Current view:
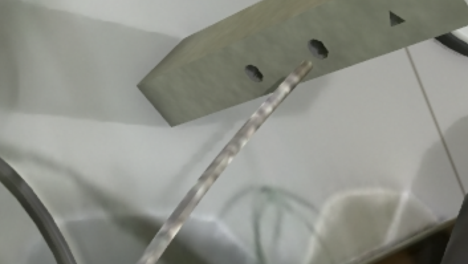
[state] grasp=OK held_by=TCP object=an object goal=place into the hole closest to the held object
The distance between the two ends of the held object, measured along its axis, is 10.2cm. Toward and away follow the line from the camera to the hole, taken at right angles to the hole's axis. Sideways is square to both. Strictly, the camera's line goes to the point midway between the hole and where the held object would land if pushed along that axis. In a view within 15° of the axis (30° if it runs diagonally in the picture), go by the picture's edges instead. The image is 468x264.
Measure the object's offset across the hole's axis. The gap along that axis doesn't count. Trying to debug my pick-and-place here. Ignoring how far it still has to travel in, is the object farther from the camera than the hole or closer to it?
Closer
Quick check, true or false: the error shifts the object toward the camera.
True
